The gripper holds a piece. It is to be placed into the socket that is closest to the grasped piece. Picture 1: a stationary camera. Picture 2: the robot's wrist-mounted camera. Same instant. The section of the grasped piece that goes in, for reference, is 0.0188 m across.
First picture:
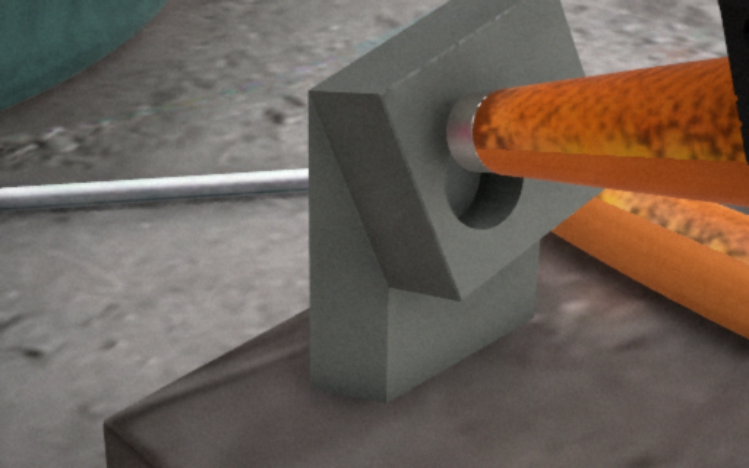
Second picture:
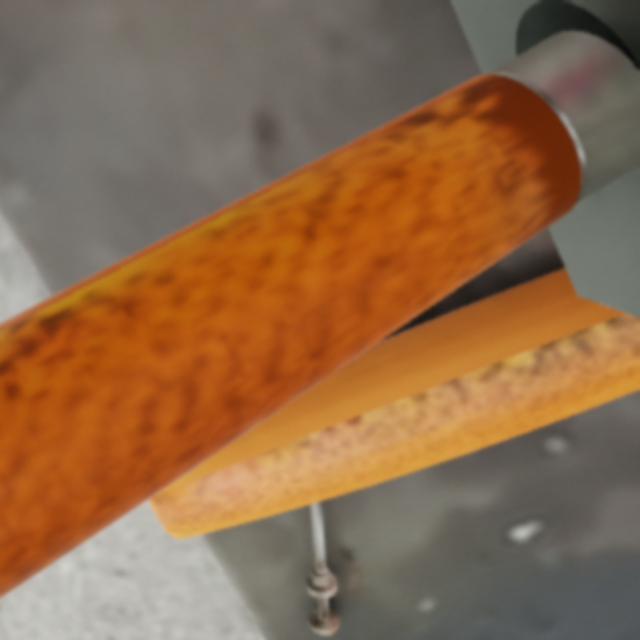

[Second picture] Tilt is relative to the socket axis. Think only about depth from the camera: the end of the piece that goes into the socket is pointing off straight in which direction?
Away from the camera
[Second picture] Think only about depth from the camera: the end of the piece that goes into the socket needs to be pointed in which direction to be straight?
Toward the camera
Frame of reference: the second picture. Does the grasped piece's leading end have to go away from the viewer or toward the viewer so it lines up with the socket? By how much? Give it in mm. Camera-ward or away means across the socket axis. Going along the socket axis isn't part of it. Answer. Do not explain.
away, 13 mm
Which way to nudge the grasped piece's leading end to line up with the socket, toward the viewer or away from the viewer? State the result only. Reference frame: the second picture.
away
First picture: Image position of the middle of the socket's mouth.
[484, 176]
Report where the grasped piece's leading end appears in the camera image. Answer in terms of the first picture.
[473, 131]
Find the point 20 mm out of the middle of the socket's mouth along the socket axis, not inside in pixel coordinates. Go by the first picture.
[547, 183]
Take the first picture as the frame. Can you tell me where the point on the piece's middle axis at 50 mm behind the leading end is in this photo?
[633, 131]
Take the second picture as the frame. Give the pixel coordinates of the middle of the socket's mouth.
[581, 86]
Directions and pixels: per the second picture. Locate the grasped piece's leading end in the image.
[605, 94]
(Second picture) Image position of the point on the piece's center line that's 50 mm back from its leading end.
[217, 324]
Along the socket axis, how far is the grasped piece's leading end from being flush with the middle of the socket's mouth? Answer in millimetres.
5 mm
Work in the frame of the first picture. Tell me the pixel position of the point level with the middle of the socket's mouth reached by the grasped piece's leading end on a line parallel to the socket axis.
[457, 130]
